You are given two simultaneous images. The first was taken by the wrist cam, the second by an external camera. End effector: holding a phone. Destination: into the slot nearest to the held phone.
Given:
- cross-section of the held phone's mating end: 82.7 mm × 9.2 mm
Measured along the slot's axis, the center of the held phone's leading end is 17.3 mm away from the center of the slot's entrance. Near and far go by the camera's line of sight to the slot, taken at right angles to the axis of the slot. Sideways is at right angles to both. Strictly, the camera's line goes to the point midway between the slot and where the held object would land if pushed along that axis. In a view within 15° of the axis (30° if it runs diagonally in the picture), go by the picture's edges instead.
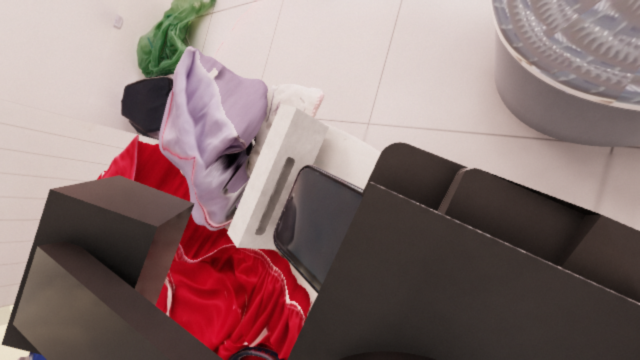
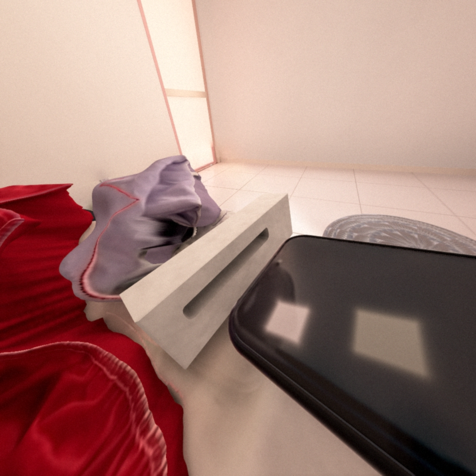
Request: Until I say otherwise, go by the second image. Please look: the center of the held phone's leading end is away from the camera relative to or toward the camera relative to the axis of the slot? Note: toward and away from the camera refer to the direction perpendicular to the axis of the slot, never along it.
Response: away

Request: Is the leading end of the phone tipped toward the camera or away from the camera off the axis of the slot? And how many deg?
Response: toward, 1°

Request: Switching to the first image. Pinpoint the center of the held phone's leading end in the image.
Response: [288, 201]

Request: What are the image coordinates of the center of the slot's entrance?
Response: [275, 197]

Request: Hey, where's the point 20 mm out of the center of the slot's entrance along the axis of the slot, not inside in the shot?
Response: [285, 205]

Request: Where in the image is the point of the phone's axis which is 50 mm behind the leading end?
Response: [321, 226]

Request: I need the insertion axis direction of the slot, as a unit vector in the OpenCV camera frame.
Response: [-0.60, -0.34, 0.72]

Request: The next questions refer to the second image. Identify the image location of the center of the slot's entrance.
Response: [237, 264]

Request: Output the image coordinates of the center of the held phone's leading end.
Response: [262, 272]

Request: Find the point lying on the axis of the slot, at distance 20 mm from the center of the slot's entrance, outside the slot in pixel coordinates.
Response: [262, 272]

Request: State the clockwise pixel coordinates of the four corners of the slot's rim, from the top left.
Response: [180, 310], [267, 226], [269, 237], [189, 322]

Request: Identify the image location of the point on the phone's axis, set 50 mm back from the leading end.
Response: [368, 308]

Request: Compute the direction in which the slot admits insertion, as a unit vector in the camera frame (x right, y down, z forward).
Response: [-0.74, -0.14, 0.66]

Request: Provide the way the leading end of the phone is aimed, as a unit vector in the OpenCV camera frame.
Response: [-0.74, -0.14, 0.65]

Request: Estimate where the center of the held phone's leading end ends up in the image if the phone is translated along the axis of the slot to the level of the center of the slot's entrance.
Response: [241, 265]

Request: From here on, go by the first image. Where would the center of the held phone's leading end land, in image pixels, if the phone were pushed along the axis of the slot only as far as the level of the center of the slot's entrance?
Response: [279, 194]
